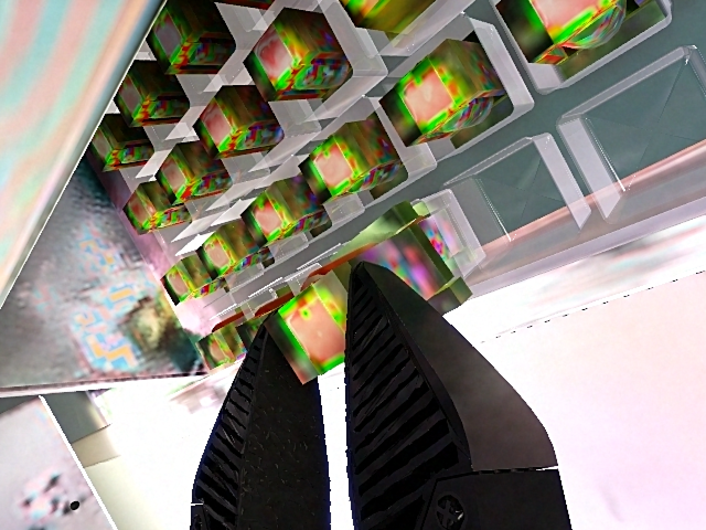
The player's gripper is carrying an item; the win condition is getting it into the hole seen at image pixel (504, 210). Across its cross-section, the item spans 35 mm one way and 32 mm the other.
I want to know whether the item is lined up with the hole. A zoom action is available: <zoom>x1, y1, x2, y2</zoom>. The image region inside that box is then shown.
<zoom>250, 30, 680, 460</zoom>
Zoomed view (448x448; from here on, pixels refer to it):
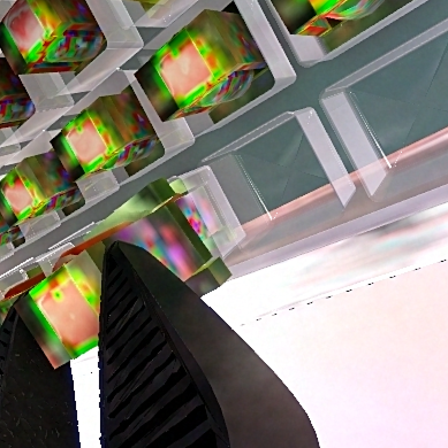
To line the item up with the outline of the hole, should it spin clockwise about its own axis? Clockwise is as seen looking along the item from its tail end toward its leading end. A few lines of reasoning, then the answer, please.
Across its leading end, its midline runs from [140, 206] to [194, 285]
Matched to the hole, that would run from [144, 203] to [190, 287]
So it's rolled about 7° counterclockwise
Final answer: yes
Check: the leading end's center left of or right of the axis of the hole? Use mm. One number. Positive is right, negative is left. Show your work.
Leading end at [167, 245], hole at [265, 187]
Gap along the axis ≈ 40.5 mm
Pushed straight in, it lands at [216, 212]
Its miss has a component of 46.1 px left
Scale that way ≈ 2.65 px/mm
Offset = 46.1 / 2.65 = 17.4 mm
Final answer: -17.4
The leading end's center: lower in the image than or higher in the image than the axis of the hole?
lower
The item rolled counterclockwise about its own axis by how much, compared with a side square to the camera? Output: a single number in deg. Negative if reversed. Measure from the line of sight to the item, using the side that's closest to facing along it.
-1
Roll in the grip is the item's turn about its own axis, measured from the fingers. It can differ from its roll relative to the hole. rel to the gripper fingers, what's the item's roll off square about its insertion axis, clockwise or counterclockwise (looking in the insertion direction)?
counterclockwise
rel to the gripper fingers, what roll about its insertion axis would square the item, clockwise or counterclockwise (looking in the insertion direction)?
clockwise
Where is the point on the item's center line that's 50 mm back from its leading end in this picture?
[73, 310]
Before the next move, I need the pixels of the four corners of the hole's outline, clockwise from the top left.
[194, 163], [291, 107], [348, 215], [243, 256]
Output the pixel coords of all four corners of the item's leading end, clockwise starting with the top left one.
[115, 225], [168, 184], [226, 267], [166, 301]
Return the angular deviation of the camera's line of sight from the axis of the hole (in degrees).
21°
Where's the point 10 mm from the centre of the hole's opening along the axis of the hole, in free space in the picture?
[256, 194]
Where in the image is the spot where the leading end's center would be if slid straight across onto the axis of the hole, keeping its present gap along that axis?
[222, 218]
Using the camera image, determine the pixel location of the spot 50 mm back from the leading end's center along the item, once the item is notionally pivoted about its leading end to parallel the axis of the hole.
[71, 310]
